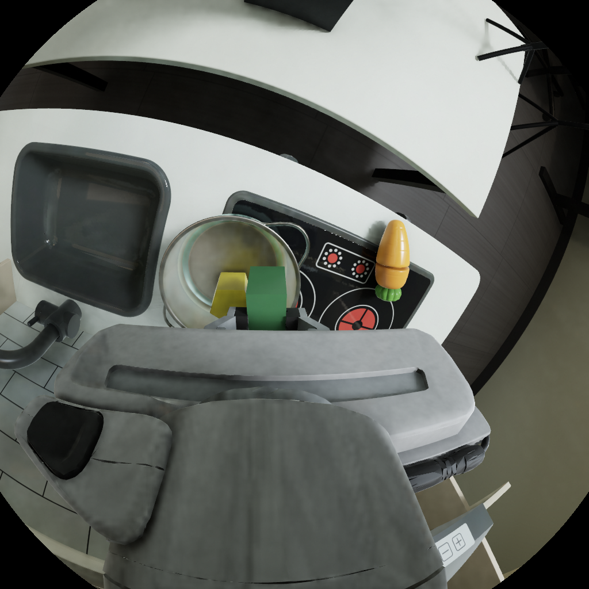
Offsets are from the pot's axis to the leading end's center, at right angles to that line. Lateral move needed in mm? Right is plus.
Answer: -32.0 mm
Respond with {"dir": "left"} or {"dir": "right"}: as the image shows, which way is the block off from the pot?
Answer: {"dir": "right"}
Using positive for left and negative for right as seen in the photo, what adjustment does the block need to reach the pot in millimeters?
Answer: +32.0 mm
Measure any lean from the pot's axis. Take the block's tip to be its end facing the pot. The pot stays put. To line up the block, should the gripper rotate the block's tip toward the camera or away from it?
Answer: Rotate the tip 7° away from the camera.
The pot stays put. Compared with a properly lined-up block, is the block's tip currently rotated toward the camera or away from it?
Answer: The tip is rotated 7° toward the camera.
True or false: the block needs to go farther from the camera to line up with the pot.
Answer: True
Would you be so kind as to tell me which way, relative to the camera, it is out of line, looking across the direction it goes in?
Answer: Toward the camera
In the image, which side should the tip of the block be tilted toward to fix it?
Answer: Left
